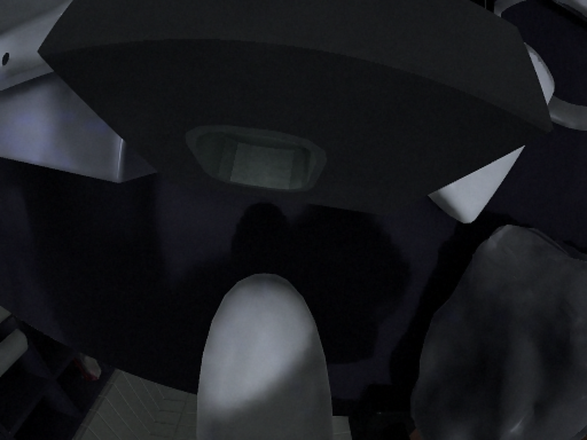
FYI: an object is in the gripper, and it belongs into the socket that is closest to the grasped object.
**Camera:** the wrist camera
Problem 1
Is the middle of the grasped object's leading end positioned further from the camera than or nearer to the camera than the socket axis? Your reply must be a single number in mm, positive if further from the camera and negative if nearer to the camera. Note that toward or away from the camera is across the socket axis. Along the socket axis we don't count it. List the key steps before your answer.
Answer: Leading end at [264, 274], socket at [256, 166]
Gap along the axis ≈ 28.3 mm
Pushed straight in, it lands at [278, 179]
Its miss has a component of 9.5 px further from the camera
Scale that way ≈ 1.13 px/mm
Offset = 9.5 / 1.13 = 8.4 mm
So: 8.4
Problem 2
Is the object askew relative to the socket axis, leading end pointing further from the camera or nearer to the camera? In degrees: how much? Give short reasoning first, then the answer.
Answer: If it were straight, the object would be seen about 92° from end-on
It's seen about 92° from end-on
Its tail end leans 92 - 92 = 0°
So: 0°
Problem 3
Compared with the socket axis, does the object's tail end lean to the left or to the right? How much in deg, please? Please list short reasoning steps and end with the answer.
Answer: Leading end at [264, 274]
50 mm back along its center line: [265, 427]
If it were straight, that would be at [245, 426]
The difference has a component of 20.1 px to the right
At about 3.2 px/mm, that's 20.1 / 3.2 = 6.3 mm
Its tail end leans asin(6.3 / 50) = 7° that way, so its leading end points to the left
So: Right, 7°
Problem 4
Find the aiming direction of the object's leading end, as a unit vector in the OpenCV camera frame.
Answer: [0.01, -0.99, 0.16]
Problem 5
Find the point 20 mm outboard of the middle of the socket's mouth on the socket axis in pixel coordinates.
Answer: [244, 239]
